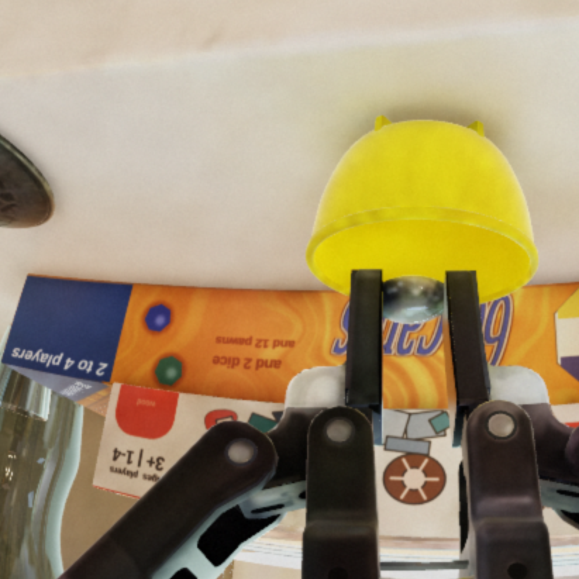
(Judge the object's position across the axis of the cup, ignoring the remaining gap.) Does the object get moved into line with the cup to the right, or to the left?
right

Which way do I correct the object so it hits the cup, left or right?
right

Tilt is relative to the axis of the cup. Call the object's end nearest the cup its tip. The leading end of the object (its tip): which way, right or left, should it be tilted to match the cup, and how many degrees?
Right, 4°

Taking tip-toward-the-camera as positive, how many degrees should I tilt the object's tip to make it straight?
6 degrees

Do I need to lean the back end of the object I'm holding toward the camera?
No.

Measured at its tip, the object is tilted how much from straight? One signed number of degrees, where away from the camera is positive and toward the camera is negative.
+6°
